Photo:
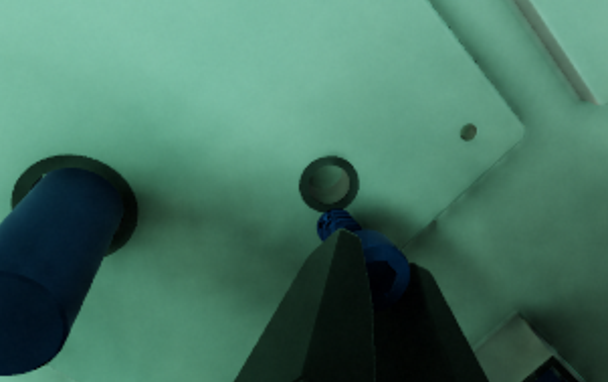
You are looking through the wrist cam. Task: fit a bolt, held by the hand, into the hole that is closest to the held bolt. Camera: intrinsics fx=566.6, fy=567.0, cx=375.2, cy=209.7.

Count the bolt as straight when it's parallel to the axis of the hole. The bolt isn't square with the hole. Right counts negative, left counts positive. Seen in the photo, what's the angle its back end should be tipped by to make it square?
6.7°

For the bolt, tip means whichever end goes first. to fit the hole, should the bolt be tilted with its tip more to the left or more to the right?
right

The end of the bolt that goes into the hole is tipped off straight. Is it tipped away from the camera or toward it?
away

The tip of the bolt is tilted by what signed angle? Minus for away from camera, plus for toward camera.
-2.3°

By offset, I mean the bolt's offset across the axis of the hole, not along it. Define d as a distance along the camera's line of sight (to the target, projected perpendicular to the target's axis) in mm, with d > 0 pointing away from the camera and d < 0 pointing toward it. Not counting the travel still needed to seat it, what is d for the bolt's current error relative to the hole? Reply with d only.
8.2

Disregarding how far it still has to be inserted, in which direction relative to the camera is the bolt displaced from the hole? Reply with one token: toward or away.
away
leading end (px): (334, 225)
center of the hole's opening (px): (329, 185)
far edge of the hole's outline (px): (336, 203)
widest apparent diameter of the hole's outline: 42 px
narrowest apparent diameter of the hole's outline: 38 px
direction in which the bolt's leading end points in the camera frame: [-0.32, -0.30, 0.90]
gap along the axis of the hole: 1.7 mm
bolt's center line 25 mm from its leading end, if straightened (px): (356, 283)
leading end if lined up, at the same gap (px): (330, 188)
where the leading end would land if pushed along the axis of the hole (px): (333, 221)
